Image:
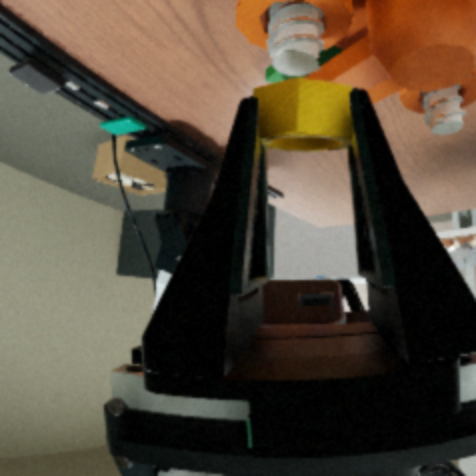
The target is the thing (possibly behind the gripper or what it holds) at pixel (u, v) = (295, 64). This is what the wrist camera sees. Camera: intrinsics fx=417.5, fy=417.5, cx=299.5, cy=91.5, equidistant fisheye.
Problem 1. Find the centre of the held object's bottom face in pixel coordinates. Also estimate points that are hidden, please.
x=305, y=94

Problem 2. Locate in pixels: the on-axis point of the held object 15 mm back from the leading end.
x=304, y=141

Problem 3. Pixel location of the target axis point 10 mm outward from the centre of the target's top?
x=294, y=89

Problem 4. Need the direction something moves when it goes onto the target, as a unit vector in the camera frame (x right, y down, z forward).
[0.01, -0.87, 0.49]

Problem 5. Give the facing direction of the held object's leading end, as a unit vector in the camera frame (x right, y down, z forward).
[0.01, -0.95, 0.30]

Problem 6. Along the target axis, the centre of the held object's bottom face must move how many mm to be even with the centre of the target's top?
14 mm

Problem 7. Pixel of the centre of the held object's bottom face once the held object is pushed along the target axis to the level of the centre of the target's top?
x=305, y=57

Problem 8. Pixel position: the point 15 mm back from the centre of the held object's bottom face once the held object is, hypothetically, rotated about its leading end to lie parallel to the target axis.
x=304, y=138

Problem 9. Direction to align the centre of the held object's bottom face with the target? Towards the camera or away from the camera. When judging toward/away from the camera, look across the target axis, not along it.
Away

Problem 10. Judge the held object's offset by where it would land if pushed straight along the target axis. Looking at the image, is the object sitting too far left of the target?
No

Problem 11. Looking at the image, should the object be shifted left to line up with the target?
Yes

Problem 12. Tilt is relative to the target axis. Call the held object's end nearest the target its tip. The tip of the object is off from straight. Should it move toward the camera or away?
away
